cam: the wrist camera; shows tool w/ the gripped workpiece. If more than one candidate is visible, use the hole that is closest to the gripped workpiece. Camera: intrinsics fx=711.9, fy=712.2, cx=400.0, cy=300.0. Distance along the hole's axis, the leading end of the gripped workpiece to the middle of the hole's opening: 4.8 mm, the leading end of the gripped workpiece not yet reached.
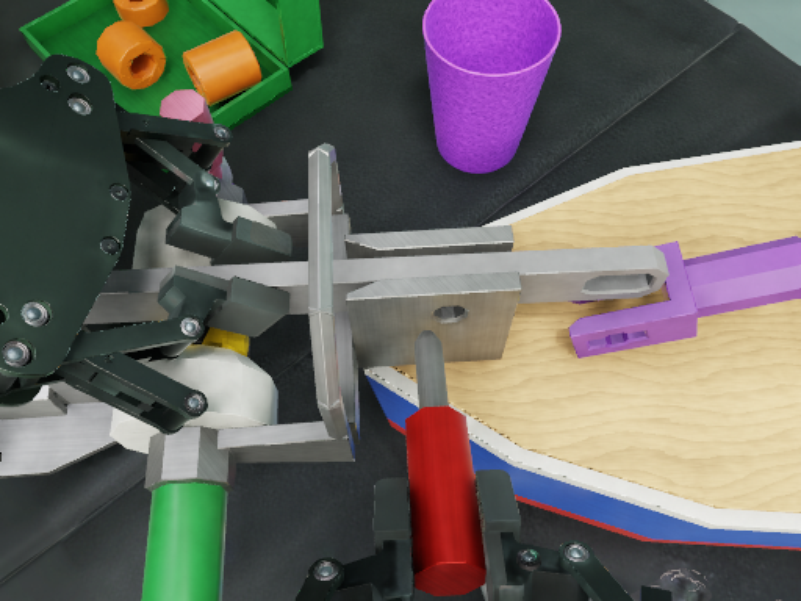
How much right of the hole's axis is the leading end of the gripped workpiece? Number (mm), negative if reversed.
-7.4

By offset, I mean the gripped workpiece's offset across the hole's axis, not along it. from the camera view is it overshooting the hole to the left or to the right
to the left

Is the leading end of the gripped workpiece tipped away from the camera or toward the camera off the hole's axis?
away

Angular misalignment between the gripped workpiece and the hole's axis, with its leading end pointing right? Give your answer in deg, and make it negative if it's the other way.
-1
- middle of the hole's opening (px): (449, 314)
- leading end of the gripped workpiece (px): (426, 334)

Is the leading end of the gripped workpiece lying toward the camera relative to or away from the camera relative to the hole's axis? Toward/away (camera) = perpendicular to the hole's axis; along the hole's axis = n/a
away

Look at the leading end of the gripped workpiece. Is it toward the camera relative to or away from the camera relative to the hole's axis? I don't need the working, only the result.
away
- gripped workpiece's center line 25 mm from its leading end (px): (433, 399)
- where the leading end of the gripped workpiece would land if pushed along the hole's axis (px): (425, 320)
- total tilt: 19°
